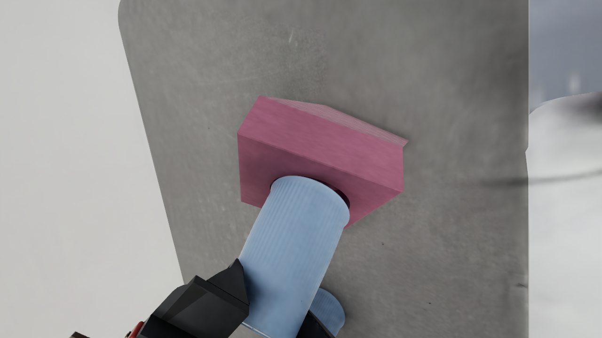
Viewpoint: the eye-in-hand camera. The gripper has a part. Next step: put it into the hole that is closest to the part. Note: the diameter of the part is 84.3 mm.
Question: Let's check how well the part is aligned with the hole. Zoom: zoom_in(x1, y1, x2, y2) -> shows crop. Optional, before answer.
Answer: zoom_in(170, 58, 450, 338)
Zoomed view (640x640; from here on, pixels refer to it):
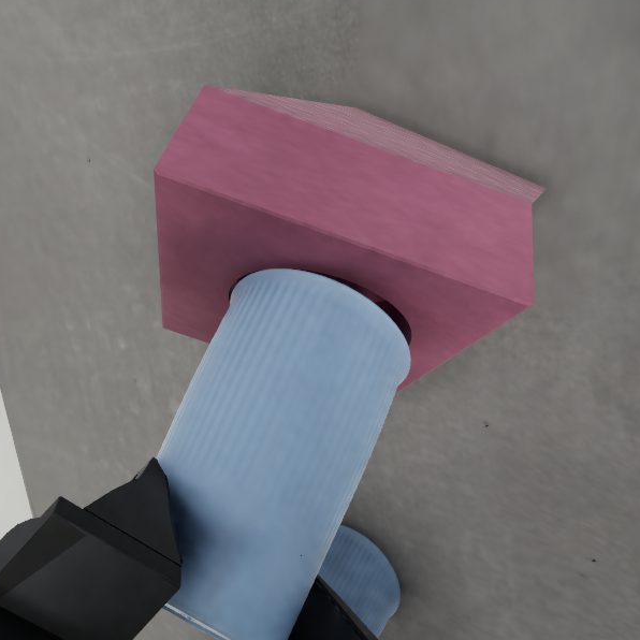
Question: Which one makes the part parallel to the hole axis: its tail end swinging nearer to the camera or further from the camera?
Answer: Further
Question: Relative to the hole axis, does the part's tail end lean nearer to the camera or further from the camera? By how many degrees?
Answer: 8° nearer
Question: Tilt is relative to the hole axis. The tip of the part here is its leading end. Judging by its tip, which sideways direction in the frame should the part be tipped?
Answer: Left
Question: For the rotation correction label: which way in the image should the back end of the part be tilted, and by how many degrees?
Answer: Right, 8°
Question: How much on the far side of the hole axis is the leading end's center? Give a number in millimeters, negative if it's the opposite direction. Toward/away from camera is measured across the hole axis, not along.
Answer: -5.3
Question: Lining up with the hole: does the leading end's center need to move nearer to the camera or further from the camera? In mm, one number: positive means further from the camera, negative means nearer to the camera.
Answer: 5.3
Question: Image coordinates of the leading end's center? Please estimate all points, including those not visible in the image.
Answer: (316, 336)
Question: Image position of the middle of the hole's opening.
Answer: (317, 322)
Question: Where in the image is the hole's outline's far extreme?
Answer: (308, 356)
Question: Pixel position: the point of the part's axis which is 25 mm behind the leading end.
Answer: (294, 383)
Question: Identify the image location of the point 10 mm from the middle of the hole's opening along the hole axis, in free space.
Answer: (312, 341)
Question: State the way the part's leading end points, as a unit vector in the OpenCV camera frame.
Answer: [0.37, -0.67, 0.64]
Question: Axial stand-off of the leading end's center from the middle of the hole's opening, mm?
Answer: 9.3 mm
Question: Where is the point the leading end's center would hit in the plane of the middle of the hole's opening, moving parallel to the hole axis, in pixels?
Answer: (321, 317)
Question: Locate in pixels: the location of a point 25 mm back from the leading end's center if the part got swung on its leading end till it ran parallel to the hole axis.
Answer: (302, 389)
